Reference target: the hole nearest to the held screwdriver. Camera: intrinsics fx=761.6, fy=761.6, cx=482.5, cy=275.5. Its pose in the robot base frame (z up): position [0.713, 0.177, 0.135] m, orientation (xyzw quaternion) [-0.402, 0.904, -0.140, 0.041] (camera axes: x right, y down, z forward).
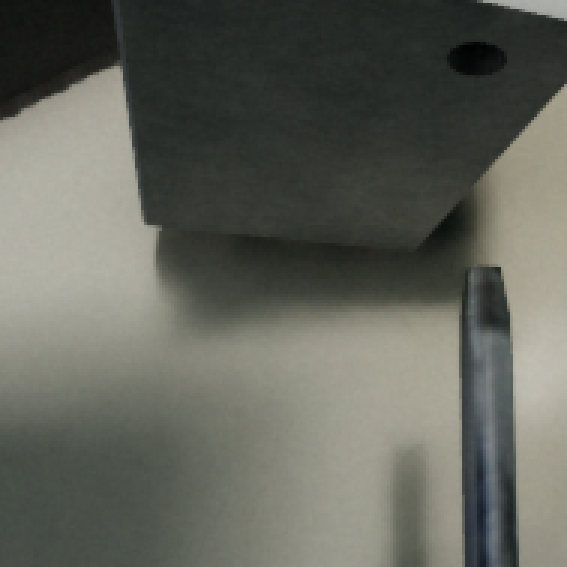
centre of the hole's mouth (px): (476, 59)
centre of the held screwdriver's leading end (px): (484, 267)
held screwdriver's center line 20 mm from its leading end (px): (486, 474)
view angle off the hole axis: 58°
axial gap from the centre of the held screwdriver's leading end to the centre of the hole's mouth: 22.0 mm
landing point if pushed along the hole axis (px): (480, 72)
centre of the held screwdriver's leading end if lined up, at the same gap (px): (479, 259)
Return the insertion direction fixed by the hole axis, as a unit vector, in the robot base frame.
[0.75, -0.66, 0.00]
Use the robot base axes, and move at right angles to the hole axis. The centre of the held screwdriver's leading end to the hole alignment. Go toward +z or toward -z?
+z
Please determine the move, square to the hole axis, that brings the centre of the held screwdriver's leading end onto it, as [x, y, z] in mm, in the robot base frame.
[0.3, 0.4, 2.5]
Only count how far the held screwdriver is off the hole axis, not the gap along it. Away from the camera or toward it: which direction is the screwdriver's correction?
Toward the camera.
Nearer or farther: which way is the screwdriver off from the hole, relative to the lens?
Farther
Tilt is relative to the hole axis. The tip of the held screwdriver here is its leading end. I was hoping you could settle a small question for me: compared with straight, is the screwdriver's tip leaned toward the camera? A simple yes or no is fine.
Yes
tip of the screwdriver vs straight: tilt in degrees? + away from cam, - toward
-3°
